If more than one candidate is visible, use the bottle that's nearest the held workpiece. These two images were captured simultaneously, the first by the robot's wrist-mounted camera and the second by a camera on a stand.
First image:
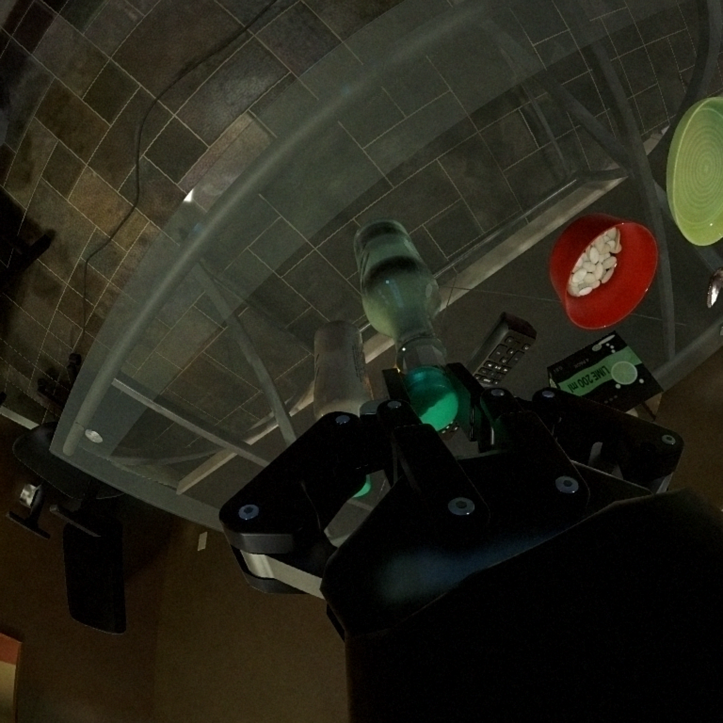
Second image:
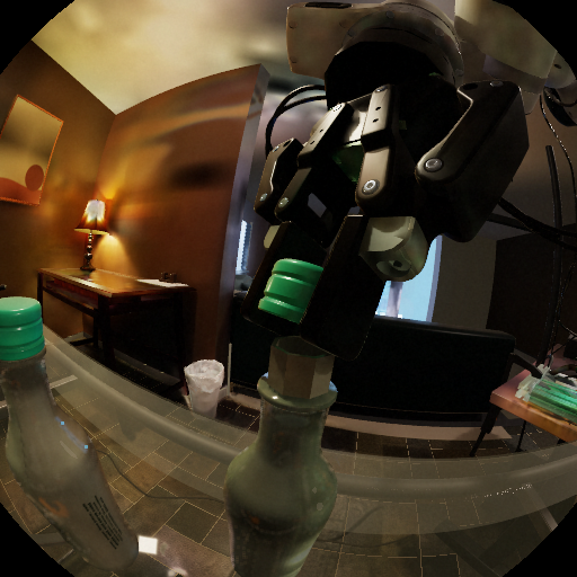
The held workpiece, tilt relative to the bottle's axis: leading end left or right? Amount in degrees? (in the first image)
4.0° left

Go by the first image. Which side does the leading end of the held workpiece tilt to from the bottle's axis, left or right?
Left

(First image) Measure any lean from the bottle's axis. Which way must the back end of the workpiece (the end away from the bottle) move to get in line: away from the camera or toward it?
Away from the camera

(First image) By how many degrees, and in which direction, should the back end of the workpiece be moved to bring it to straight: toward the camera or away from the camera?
18.4°, away from the camera
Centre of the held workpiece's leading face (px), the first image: (423, 391)
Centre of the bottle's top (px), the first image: (428, 378)
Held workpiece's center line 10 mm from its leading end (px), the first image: (428, 401)
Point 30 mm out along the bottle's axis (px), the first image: (443, 428)
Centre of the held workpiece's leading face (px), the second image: (296, 323)
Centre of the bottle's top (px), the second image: (304, 345)
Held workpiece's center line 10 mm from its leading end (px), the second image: (307, 293)
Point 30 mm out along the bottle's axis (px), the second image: (316, 248)
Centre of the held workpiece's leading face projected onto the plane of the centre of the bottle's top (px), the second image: (293, 342)
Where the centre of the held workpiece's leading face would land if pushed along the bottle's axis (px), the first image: (420, 381)
